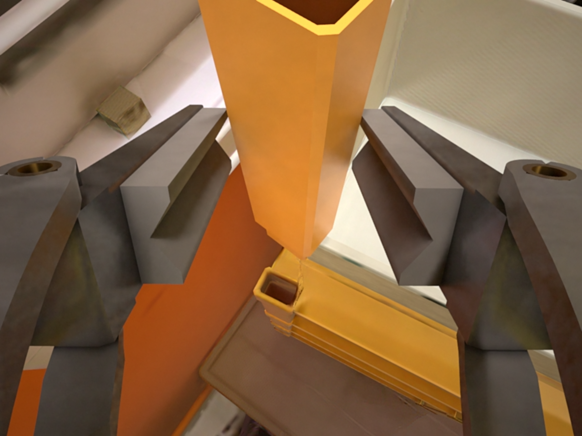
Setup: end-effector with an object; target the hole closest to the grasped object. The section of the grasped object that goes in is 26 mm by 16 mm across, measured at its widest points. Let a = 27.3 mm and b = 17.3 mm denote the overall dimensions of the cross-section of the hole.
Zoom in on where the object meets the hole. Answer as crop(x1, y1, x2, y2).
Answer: crop(210, 100, 440, 330)
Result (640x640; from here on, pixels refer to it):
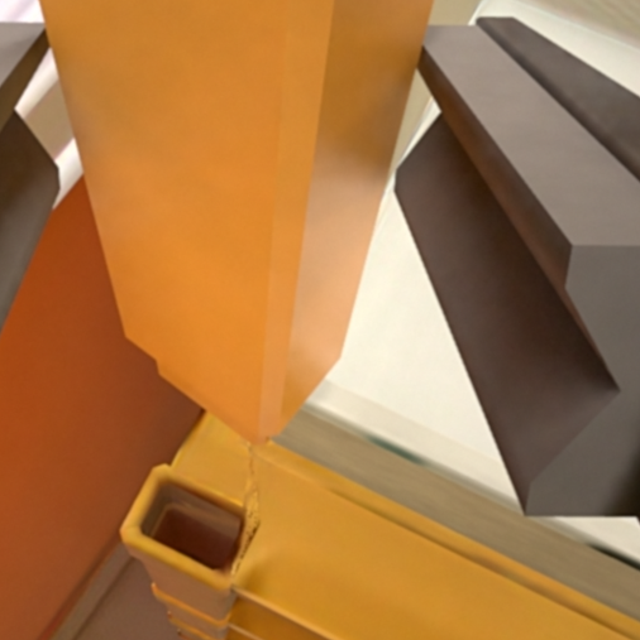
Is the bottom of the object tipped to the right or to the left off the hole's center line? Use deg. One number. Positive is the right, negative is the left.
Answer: 1
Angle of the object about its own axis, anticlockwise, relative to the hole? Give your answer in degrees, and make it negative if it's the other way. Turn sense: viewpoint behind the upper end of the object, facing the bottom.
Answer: -12
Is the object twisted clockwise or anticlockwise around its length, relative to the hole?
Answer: Clockwise
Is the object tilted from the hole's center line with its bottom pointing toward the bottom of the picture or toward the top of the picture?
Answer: Down
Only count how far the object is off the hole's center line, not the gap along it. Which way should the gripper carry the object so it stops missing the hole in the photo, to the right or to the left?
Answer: It should carry it to the left.
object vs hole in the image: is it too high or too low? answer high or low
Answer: high
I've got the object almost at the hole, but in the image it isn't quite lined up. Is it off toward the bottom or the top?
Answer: top
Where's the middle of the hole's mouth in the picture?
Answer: (190, 526)
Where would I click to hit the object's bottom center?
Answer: (231, 377)
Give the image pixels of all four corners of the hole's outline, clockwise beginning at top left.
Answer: (163, 479), (245, 520), (218, 574), (135, 531)
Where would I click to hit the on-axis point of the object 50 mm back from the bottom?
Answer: (230, 259)
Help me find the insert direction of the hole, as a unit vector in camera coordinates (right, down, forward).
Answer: [-0.01, 0.34, 0.94]
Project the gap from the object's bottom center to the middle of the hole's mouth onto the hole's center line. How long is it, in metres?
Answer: Unclear from nearly end-on: about 0.102 to 0.134 m. A look from the side would help.
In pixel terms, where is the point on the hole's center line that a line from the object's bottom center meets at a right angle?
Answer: (177, 426)
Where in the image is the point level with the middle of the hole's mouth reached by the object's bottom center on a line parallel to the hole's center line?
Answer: (224, 494)
